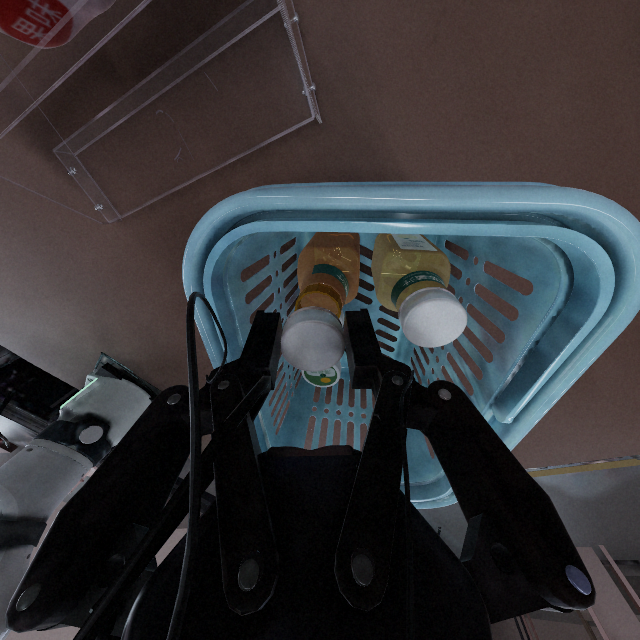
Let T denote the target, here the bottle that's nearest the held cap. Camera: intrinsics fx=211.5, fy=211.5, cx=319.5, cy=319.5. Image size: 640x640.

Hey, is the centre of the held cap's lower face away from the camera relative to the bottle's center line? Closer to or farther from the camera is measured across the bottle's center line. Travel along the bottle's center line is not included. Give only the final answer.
Yes
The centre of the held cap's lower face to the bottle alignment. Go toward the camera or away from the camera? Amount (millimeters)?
Toward, 5.8 mm
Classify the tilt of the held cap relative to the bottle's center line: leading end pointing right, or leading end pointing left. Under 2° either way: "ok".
Left
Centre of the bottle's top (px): (317, 312)
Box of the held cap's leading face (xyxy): [283, 305, 342, 355]
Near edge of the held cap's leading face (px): (320, 306)
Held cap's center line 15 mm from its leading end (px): (312, 346)
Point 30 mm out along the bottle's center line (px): (309, 338)
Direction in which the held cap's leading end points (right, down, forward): [-0.02, -0.52, 0.86]
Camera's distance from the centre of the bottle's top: 14.8 cm
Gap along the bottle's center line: 16.0 mm
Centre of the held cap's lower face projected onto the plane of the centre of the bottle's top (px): (317, 319)
